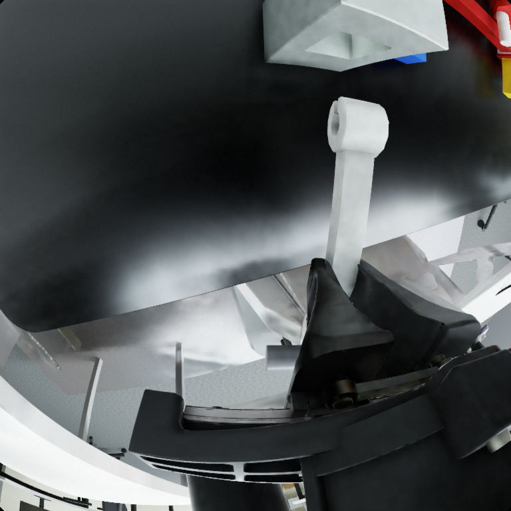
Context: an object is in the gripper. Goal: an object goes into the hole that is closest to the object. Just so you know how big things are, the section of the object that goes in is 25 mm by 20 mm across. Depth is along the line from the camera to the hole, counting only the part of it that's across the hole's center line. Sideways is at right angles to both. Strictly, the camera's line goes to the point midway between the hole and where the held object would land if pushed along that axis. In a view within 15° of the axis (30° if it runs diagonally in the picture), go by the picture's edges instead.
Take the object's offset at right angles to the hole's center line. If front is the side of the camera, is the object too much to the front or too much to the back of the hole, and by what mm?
Too much to the back, 7.1 mm.

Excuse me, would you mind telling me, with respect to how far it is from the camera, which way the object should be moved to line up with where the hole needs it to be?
Nearer the camera

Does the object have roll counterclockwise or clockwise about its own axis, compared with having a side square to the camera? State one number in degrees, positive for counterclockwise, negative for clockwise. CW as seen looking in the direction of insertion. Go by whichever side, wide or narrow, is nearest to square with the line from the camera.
-23

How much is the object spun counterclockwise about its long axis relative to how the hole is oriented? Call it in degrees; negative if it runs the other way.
13

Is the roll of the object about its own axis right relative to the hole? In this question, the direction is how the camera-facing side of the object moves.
no

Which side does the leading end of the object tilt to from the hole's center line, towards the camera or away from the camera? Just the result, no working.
away
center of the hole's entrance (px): [346, 47]
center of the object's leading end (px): [357, 102]
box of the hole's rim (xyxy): [303, 30, 393, 60]
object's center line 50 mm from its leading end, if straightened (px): [350, 206]
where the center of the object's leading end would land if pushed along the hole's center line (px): [356, 53]
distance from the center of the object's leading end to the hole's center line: 8.3 mm
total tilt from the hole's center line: 8 deg
